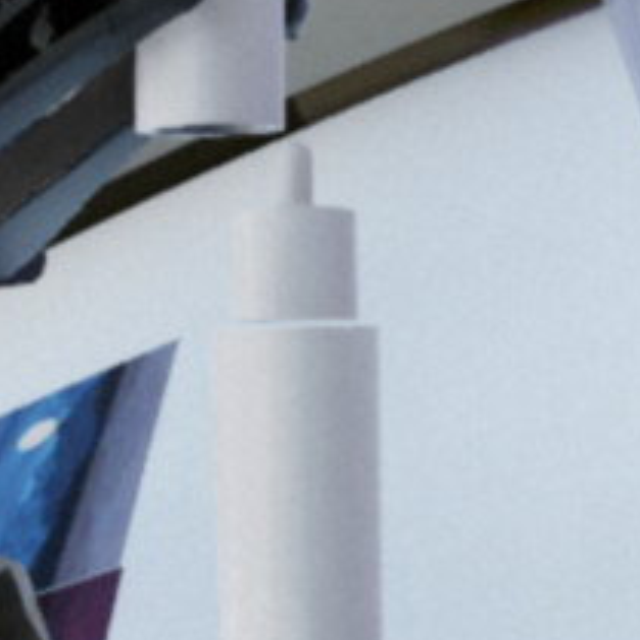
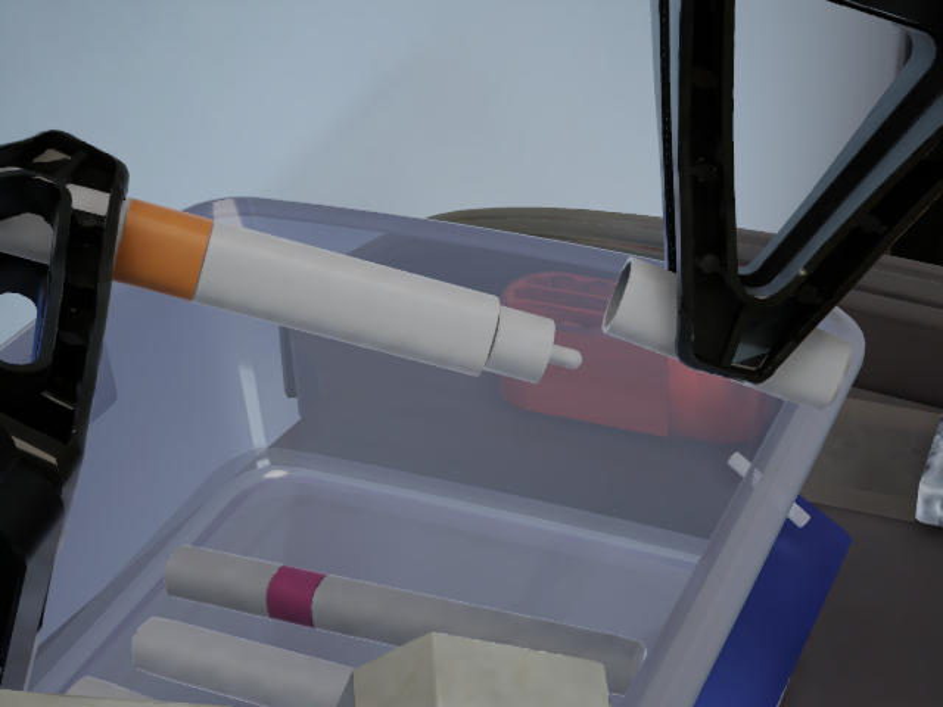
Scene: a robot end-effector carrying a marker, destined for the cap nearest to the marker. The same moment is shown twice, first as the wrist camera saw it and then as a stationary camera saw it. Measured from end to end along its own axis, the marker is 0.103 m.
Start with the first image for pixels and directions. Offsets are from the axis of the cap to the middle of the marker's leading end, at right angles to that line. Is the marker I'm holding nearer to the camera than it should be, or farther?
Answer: It's nearer than it should be.
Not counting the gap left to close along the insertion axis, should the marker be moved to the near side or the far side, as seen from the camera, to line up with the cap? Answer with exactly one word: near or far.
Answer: far
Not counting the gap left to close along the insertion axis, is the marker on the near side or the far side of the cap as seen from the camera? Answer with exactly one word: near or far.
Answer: near
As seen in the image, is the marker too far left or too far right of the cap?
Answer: Too far right
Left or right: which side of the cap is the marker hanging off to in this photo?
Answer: right
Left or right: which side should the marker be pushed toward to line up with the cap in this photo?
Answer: left
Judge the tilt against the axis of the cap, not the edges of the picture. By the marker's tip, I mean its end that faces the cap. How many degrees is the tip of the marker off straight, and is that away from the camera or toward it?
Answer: 8.0°, away from the camera
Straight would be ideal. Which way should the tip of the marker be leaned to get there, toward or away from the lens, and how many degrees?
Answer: Toward the lens, 8.0°
